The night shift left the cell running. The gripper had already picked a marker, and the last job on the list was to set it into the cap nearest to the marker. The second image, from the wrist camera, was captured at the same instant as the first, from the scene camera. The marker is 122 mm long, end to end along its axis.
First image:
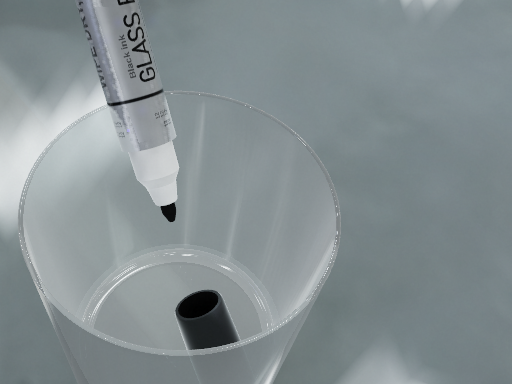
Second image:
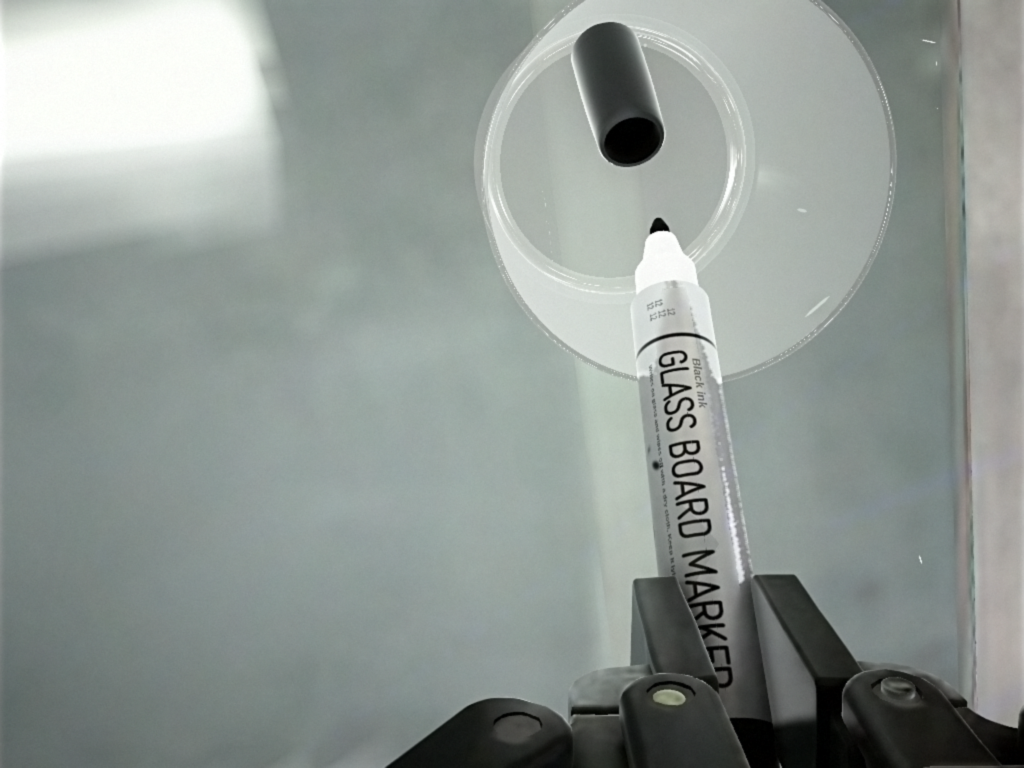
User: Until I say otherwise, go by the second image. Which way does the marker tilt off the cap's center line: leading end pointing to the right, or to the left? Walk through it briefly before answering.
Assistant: Leading end at (658, 219)
50 mm back along its center line: (683, 412)
If it were straight, that would be at (713, 400)
The difference has a component of 32.0 px to the left
At about 5.47 px/mm, that's 32.0 / 5.47 = 5.9 mm
Its tail end leans asin(5.9 / 50) = 7° that way, so its leading end points to the right
So: Right
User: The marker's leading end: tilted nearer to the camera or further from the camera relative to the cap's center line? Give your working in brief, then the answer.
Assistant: If it were straight, the marker would be seen about 44° from end-on
It's seen about 46° from end-on
Its tail end leans 46 - 44 = 2° further from the camera, so its leading end points nearer to the camera
So: Nearer
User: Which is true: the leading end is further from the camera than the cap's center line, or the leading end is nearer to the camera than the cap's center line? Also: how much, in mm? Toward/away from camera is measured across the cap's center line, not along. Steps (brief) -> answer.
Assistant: The second image: leading end at (658, 219), cap at (632, 141)
The first image: leading end at (172, 221), cap at (198, 304)
Let g be the gap along the axis, d the offset away from the second image's camera, and s the offset to the right in the second image
s ≈ 0.4 mm
In the second image it looks 17.4 mm out along the axis: 0.63 g + 0.77 d = 17.4
In the first image it looks 1.7 mm across the axis (right is positive): -0.61 d - 0.79 s = 1.7
Solving: g = 31.7 mm, d = -3.3 mm
So: Nearer, 3.3 mm
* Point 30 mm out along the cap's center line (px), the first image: (167, 224)
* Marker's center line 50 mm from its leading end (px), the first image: (122, 51)
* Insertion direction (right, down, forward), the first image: [0.27, 0.87, 0.41]
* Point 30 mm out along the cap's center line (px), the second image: (657, 225)
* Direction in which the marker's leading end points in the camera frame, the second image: [-0.01, -0.81, 0.58]
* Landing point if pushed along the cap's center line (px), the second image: (630, 129)
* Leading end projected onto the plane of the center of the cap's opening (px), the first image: (204, 307)
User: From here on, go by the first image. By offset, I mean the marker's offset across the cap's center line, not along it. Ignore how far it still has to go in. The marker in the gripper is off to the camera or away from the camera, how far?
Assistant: To the camera, 2.9 mm.
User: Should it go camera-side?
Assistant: No.
